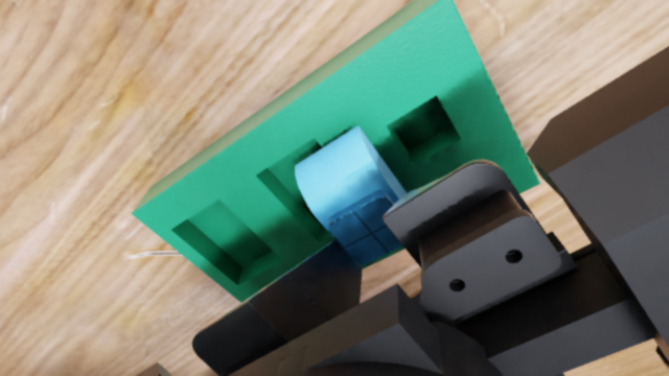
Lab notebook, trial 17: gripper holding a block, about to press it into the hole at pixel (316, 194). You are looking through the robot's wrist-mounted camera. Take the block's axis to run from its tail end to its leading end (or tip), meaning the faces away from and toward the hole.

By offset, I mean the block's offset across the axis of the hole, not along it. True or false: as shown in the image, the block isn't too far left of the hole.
True

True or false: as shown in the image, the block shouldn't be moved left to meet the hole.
False

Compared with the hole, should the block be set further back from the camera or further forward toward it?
Further back

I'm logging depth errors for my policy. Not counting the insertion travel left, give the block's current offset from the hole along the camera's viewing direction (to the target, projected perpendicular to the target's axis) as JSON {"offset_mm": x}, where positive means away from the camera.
{"offset_mm": -12.5}

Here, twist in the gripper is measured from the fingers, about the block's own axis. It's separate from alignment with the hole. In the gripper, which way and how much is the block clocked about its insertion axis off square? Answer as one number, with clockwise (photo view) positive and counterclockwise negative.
5°

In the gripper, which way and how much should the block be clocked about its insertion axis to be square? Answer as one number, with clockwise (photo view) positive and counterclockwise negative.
-5°

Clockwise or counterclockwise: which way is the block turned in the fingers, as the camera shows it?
clockwise
